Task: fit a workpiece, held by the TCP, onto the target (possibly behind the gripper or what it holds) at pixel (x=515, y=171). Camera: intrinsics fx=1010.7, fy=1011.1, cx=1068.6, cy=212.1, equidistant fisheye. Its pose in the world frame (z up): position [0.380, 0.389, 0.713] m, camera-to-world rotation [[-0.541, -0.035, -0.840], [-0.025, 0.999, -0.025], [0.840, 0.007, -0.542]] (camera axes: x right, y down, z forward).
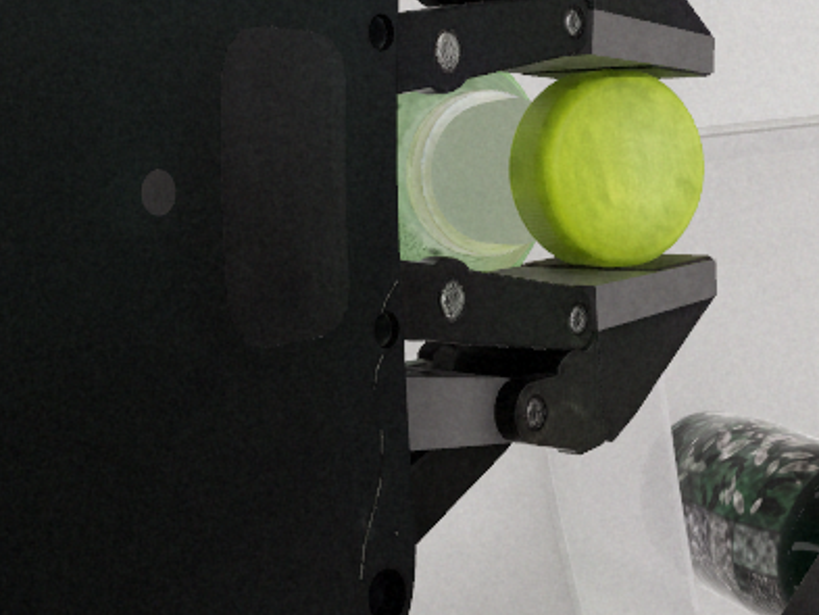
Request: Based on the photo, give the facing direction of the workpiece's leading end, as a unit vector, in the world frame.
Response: [-0.03, -0.01, -1.00]

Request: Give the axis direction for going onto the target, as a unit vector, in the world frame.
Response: [0.00, 0.00, -1.00]

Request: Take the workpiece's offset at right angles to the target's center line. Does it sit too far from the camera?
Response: Yes.
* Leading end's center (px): (593,168)
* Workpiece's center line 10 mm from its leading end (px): (624,167)
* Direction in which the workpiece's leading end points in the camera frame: [-0.82, -0.02, 0.57]
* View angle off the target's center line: 26°
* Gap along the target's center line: 2.53 cm
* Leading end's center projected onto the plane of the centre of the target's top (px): (525,172)
